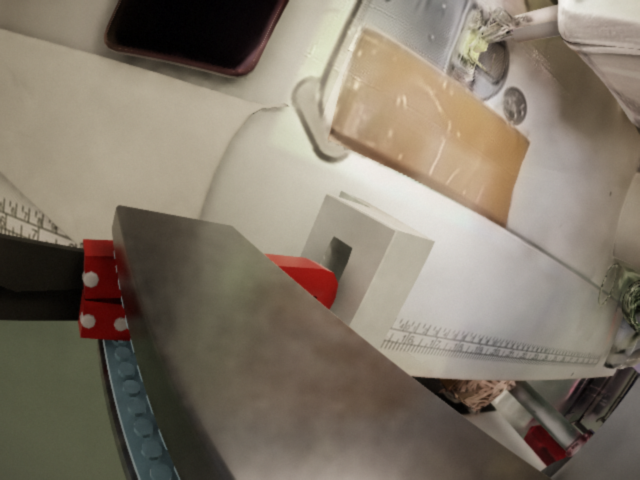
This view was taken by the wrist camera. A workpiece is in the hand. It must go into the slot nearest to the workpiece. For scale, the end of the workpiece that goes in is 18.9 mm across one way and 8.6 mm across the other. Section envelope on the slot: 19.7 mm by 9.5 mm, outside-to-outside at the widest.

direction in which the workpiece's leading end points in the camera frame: [0.67, 0.11, 0.73]
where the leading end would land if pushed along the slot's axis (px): [328, 293]
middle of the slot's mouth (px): [329, 271]
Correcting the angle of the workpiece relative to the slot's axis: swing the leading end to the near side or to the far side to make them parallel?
near side
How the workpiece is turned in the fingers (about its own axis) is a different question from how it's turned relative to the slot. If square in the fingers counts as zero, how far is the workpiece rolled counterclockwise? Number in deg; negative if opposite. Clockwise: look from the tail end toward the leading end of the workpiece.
7
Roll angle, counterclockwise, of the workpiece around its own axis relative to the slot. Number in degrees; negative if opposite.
4
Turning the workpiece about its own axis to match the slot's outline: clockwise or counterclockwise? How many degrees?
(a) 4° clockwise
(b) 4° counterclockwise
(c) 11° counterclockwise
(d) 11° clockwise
a
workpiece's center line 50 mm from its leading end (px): [161, 292]
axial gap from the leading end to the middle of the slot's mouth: 1.3 mm
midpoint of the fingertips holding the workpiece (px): [162, 303]
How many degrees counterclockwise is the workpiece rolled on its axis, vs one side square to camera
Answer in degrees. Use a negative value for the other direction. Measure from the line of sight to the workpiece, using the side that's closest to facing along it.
-28
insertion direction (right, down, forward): [0.69, 0.12, 0.71]
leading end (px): [325, 293]
